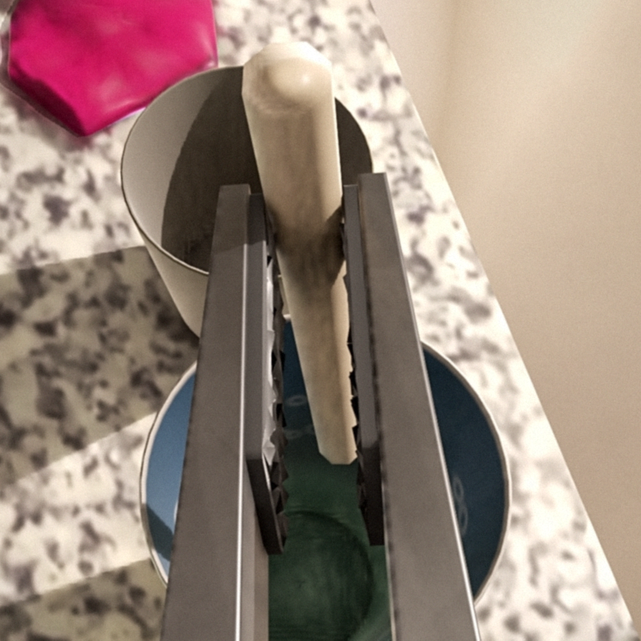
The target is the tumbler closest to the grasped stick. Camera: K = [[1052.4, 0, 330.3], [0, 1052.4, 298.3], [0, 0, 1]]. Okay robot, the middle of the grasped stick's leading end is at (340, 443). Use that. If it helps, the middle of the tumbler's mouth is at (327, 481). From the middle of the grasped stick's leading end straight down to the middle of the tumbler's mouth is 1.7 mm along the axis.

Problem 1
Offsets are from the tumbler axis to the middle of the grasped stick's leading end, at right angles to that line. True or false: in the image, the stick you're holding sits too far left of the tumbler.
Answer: False
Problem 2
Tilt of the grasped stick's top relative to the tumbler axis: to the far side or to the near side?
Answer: Near side
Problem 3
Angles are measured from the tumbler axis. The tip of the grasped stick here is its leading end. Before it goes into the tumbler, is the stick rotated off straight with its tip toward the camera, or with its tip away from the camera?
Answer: It's rotated with its tip away from the camera.
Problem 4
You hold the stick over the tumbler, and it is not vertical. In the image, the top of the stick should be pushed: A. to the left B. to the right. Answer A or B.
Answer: B
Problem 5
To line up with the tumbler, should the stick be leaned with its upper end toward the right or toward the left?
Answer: Its upper end should be leaned toward the right.
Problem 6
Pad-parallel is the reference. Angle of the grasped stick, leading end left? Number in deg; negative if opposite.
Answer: 0
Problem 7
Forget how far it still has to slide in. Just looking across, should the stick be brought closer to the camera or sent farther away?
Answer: closer
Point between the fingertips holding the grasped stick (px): (310, 245)
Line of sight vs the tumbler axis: 15°
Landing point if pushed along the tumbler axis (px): (340, 445)
